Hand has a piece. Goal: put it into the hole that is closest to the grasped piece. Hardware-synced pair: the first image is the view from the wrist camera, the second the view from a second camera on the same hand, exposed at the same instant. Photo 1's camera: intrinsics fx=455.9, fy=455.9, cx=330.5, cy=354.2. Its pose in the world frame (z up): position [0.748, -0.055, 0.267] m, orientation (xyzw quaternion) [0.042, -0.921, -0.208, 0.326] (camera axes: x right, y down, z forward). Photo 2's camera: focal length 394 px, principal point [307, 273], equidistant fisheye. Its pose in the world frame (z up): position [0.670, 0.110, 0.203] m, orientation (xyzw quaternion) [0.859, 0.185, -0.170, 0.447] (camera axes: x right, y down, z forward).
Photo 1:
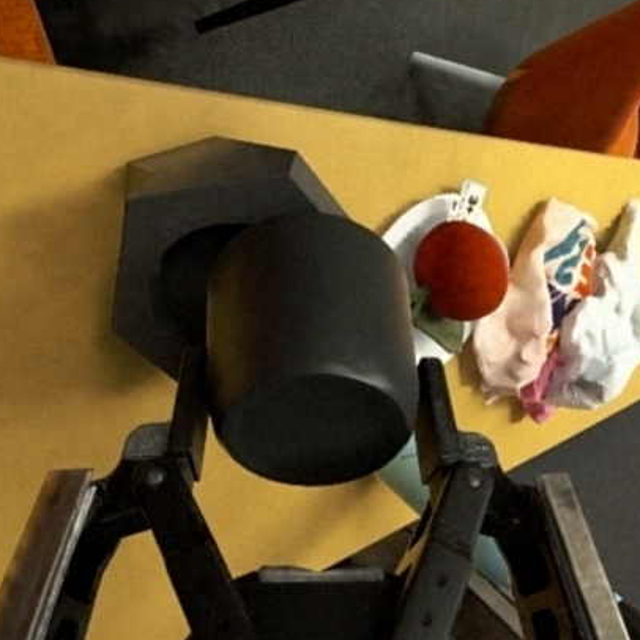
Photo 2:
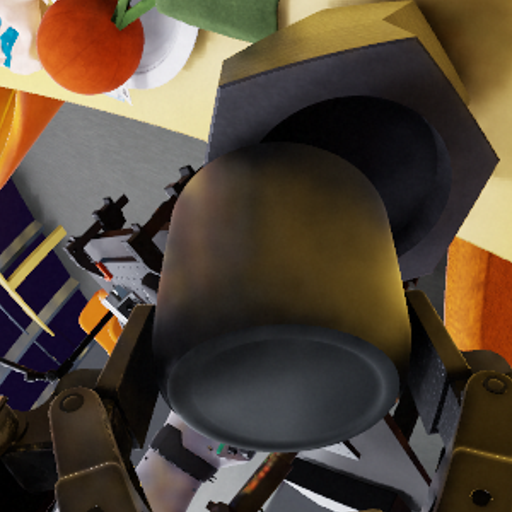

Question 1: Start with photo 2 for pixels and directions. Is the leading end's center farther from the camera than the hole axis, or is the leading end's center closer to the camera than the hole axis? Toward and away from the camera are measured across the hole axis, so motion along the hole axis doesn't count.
farther
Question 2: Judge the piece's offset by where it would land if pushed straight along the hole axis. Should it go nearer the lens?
Yes
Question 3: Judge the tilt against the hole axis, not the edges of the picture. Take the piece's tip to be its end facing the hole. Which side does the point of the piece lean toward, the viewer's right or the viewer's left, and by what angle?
The viewer's right, 2°
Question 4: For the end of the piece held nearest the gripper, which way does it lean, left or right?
left
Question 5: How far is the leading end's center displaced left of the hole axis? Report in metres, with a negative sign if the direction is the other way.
+0.0299
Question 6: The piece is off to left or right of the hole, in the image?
Left
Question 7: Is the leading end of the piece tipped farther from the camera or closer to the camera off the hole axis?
farther
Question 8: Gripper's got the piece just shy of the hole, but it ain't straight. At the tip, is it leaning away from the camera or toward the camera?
Away
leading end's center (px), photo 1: [309, 302]
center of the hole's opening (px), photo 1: [245, 312]
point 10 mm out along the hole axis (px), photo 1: [241, 325]
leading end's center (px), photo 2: [280, 244]
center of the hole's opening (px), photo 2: [351, 198]
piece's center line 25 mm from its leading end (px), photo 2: [282, 288]
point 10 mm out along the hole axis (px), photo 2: [357, 213]
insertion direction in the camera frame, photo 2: [-0.14, -0.69, 0.71]
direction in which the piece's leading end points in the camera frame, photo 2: [-0.08, -0.62, 0.78]
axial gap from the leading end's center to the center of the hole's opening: 0.0082 m
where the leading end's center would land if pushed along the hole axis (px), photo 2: [278, 230]
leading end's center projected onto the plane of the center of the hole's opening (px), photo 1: [310, 292]
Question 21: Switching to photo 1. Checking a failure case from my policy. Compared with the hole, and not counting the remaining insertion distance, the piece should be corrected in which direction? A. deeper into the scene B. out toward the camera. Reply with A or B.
A
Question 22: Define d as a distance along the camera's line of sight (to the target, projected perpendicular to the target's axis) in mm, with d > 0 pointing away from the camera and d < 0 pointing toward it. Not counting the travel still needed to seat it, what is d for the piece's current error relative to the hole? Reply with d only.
-16.7
